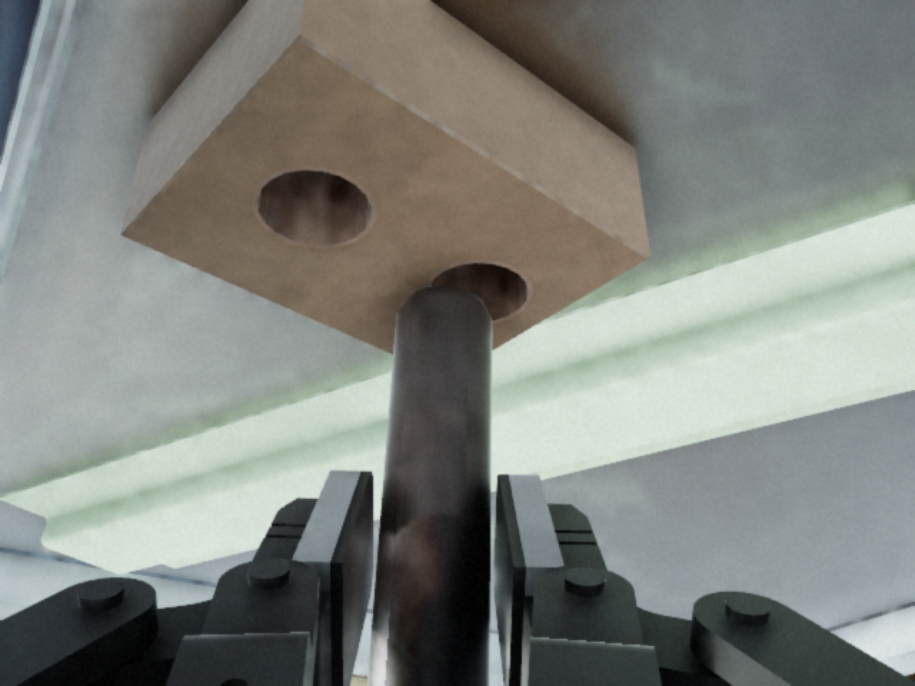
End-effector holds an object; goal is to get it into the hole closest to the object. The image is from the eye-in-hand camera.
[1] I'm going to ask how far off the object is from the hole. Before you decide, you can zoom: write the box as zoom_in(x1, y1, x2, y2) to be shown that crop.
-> zoom_in(240, 210, 690, 660)
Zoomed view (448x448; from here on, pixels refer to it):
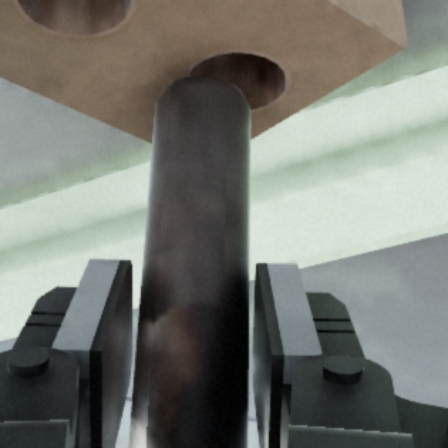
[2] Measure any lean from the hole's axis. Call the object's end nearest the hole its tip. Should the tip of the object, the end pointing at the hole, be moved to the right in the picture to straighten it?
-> No
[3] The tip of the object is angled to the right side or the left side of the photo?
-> It is angled to the right side.
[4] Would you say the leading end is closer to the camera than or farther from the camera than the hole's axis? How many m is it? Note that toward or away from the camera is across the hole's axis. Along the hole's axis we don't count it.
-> 0.0005 m closer
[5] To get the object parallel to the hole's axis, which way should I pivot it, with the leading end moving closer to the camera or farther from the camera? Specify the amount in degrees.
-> 5° farther
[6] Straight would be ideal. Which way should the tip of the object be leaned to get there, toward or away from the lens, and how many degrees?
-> Away from the lens, 5°
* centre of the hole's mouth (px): [236, 83]
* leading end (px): [203, 96]
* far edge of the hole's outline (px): [236, 111]
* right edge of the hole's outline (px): [286, 83]
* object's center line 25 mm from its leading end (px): [197, 219]
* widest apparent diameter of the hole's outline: 99 px
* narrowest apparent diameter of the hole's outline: 58 px
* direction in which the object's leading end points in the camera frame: [0.03, -0.88, 0.47]
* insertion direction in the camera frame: [0.00, -0.84, 0.54]
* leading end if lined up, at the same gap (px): [236, 97]
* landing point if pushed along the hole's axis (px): [203, 81]
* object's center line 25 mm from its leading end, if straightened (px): [202, 214]
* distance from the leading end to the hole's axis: 0.0063 m
